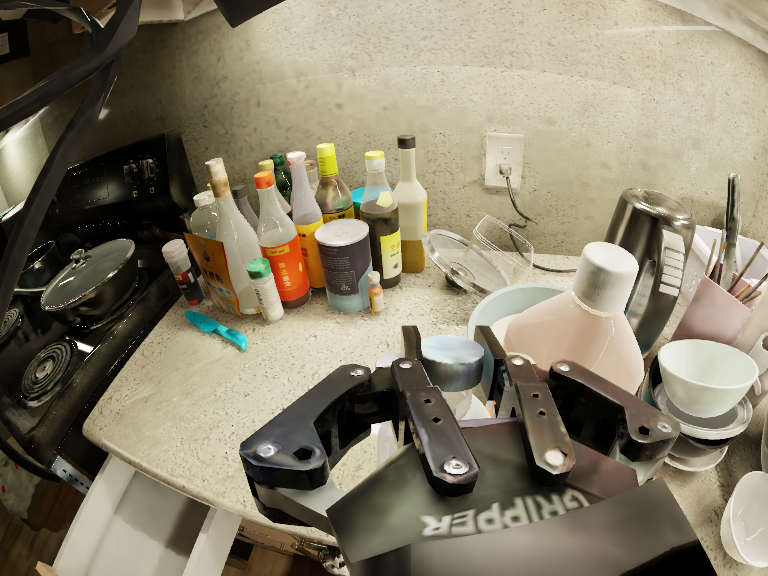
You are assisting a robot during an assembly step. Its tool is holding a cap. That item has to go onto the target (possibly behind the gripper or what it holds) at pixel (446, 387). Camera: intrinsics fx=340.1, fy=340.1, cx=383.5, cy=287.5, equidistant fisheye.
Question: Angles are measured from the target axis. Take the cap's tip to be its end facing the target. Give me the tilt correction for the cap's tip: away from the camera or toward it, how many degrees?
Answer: Away from the camera, 23°
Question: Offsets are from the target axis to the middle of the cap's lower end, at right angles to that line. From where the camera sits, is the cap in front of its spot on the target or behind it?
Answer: behind
